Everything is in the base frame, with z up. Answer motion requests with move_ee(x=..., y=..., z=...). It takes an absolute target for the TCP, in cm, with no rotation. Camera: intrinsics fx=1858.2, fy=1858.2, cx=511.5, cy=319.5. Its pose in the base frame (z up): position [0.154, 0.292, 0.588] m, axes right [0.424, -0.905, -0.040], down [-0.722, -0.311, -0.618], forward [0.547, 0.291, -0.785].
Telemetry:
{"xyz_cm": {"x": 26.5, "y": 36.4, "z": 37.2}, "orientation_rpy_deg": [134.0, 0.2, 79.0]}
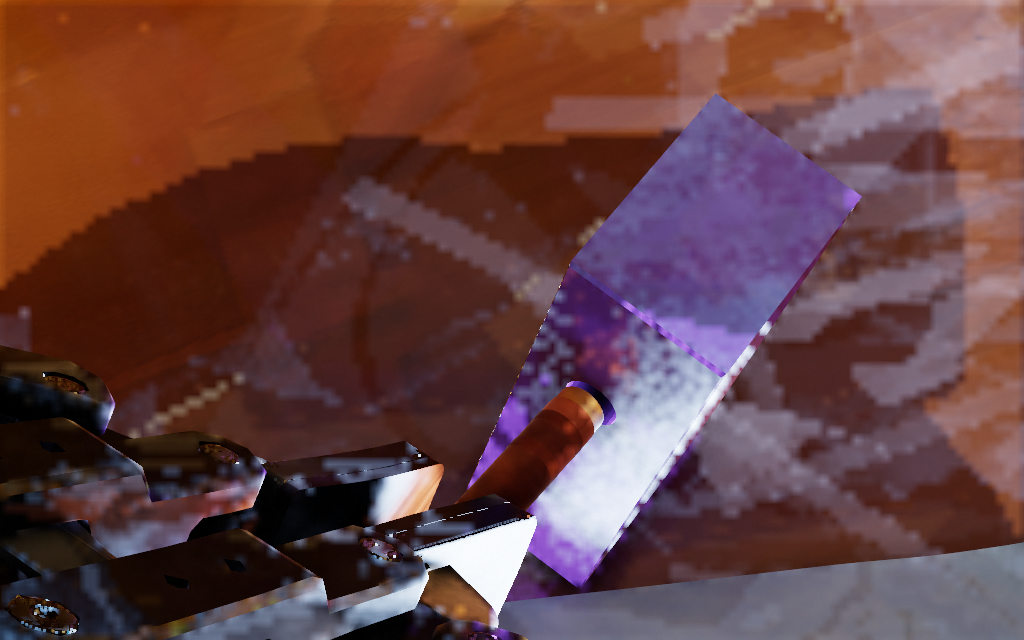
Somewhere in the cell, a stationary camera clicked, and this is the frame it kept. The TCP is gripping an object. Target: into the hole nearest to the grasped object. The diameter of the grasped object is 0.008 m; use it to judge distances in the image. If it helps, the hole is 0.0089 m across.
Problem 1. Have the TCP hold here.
move_ee(x=26.5, y=36.4, z=37.2)
